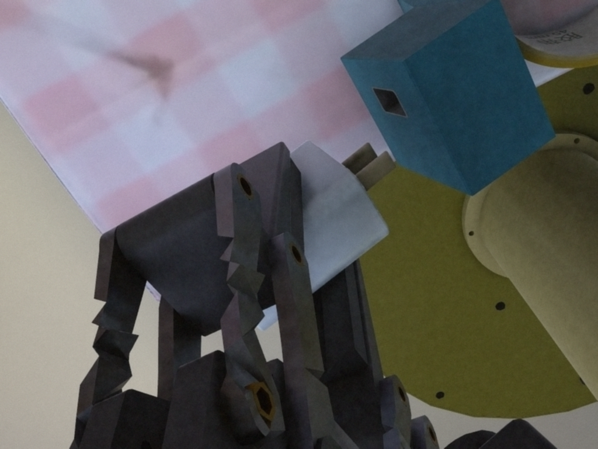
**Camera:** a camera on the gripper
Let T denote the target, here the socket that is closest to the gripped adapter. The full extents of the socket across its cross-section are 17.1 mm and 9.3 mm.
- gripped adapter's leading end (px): (382, 153)
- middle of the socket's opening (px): (389, 101)
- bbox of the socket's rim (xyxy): [372, 87, 406, 116]
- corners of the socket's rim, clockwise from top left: (372, 87), (393, 91), (406, 116), (384, 111)
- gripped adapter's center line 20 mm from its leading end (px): (334, 190)
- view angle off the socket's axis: 72.3°
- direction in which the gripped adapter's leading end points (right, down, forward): [0.80, -0.60, 0.04]
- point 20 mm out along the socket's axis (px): (339, 136)
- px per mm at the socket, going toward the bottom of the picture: 3.1
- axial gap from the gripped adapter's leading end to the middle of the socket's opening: 11.5 mm
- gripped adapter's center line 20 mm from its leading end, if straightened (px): (333, 188)

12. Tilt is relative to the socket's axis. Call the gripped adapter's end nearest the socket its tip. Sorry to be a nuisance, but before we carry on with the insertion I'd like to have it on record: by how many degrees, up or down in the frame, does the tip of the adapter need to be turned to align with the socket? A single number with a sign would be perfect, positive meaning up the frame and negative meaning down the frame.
-2.0°

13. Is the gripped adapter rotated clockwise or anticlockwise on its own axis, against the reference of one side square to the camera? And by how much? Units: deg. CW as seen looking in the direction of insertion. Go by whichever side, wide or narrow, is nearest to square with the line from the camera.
26.7° clockwise

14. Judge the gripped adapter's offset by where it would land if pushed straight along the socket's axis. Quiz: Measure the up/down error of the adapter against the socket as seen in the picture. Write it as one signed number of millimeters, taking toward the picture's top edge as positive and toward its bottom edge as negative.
-12.7 mm

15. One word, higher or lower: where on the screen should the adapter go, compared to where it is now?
higher

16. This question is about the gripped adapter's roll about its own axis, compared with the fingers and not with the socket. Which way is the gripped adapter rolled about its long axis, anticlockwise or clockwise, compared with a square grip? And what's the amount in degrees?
2.7° anticlockwise
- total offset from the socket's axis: 12.7 mm
